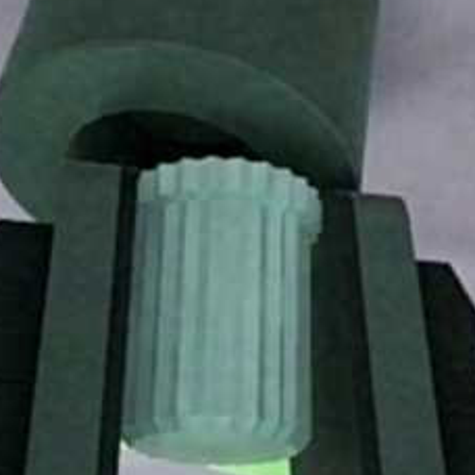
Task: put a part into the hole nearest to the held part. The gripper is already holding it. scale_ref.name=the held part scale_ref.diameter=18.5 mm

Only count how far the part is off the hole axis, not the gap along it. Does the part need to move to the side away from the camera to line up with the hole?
Yes

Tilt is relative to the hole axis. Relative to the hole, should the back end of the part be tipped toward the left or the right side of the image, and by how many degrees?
Toward the left side, 9 degrees

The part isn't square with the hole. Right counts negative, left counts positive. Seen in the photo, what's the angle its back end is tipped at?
-9°

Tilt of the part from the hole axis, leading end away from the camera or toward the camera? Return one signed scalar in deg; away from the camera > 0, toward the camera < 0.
-10

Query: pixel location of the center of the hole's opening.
(169, 181)

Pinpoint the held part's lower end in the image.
(221, 202)

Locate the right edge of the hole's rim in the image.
(273, 204)

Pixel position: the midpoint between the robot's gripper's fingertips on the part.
(218, 293)

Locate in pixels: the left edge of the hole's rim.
(64, 157)

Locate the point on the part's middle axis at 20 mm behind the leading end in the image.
(214, 411)

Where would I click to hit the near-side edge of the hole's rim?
(181, 113)

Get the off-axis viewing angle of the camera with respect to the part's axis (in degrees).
65 degrees

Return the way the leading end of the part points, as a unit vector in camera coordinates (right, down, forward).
[0.03, -0.92, 0.40]

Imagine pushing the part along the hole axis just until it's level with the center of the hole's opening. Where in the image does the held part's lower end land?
(230, 157)

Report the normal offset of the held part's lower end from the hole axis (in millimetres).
8 mm
